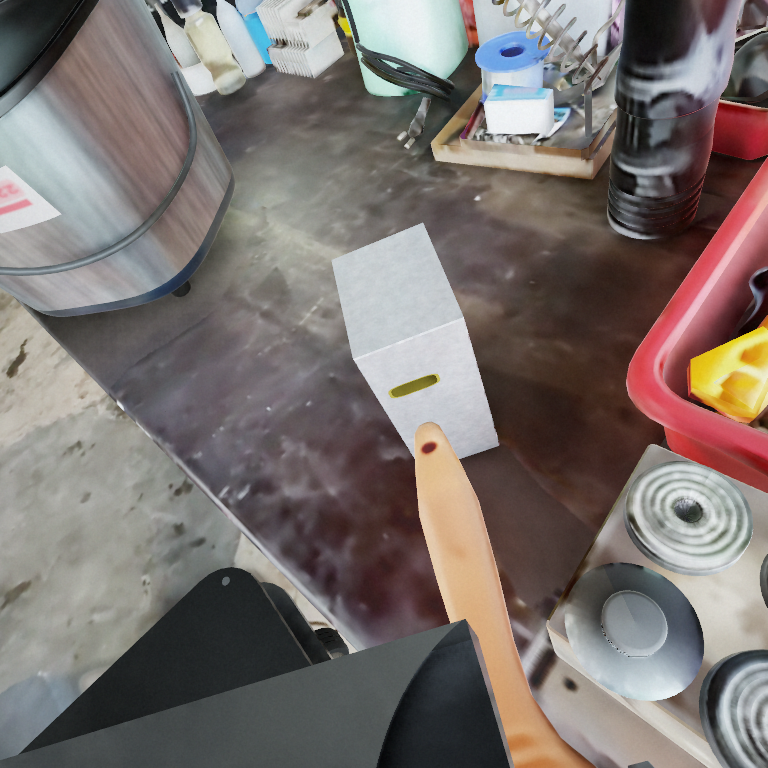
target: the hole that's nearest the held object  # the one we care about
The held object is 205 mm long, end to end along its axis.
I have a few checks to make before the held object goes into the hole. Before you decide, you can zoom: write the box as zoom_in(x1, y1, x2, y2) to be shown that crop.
zoom_in(220, 330, 550, 660)
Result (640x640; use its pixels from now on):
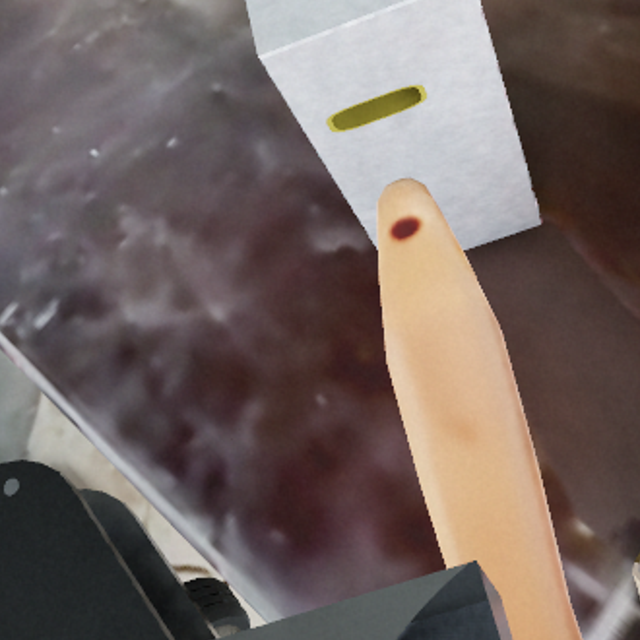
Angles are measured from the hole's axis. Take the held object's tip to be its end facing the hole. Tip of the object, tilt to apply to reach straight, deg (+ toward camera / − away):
16°
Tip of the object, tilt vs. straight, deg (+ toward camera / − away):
-16°
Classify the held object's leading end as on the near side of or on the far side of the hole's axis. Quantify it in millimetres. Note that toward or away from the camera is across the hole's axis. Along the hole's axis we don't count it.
2.9 mm to the far side
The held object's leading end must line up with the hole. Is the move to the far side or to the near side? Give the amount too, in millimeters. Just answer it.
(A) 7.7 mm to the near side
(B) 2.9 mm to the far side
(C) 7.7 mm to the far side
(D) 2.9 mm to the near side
D
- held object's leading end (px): (399, 184)
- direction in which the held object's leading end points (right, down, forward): [-0.11, -0.58, 0.80]
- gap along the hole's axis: 18.9 mm
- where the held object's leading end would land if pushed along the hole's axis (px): (378, 116)
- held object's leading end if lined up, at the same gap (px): (397, 177)
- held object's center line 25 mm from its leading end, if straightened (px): (430, 286)
